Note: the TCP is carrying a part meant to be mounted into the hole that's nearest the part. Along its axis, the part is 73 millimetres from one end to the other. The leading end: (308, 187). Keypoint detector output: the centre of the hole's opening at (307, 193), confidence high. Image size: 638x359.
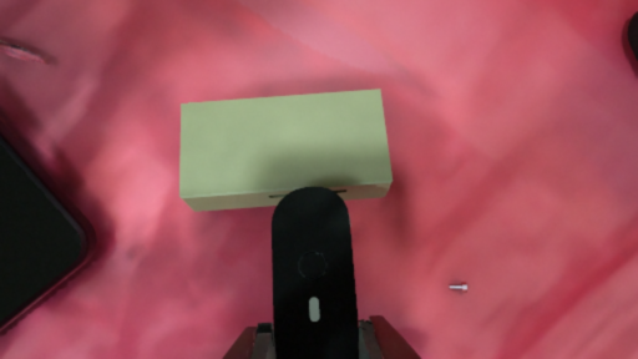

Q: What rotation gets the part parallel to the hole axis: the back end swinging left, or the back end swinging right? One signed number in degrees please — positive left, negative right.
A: -1
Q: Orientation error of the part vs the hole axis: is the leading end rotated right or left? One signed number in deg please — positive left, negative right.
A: -1
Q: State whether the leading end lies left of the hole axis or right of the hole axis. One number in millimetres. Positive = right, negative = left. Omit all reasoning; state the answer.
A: 0.2
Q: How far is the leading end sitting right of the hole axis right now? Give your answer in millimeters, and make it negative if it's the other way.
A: 0.2
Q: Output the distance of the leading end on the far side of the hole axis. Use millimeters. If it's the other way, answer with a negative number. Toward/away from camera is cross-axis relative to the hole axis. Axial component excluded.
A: -8.3
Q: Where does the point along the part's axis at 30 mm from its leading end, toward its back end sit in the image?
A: (315, 326)
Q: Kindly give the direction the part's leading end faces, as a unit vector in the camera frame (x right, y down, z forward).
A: [-0.06, -0.93, 0.35]
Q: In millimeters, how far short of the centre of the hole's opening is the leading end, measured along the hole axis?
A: 1.1 mm
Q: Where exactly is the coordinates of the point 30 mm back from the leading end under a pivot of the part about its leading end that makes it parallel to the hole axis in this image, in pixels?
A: (318, 326)
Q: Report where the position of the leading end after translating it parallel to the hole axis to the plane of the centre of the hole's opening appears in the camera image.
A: (308, 183)
